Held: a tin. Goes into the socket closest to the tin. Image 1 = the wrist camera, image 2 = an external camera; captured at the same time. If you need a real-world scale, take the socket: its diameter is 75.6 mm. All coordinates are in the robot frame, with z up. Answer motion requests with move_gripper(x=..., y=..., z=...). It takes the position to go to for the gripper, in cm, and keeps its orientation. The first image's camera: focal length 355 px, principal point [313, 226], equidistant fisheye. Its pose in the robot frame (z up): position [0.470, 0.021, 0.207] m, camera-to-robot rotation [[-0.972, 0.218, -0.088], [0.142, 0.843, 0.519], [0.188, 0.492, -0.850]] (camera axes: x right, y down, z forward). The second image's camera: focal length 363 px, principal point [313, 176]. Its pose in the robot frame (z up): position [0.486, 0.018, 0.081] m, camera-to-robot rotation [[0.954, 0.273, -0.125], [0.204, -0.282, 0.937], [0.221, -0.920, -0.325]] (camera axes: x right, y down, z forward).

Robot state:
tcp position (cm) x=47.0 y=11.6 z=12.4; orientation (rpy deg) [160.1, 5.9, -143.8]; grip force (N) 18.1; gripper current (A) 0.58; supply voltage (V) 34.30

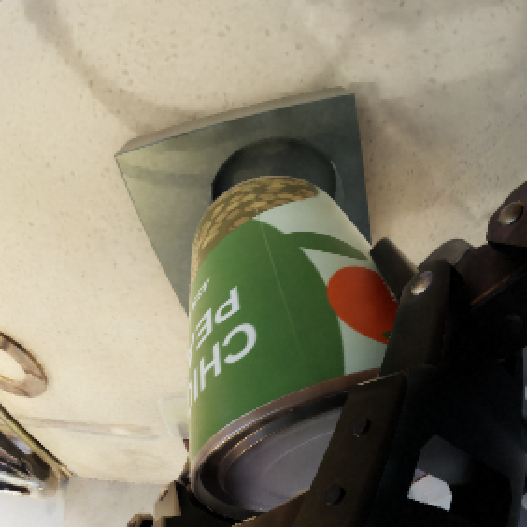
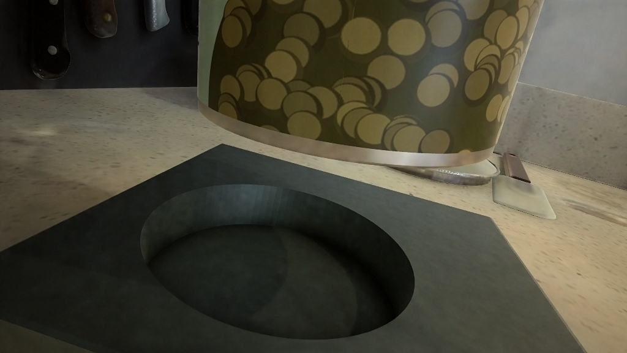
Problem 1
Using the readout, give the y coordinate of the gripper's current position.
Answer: 11.6 cm

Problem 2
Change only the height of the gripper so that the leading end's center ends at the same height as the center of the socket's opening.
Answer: move_gripper(x=47.0, y=11.6, z=8.7)

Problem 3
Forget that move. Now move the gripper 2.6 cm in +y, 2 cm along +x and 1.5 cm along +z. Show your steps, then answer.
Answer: Now at x=47.0 y=11.6 z=12.4
Move by x=2.0 y=2.6 z=1.5
x: 47.0 + 2.0 = 49.0
y: 11.6 + 2.6 = 14.2
z: 12.4 + 1.5 = 13.9
Final answer: move_gripper(x=49.0, y=14.2, z=13.9)
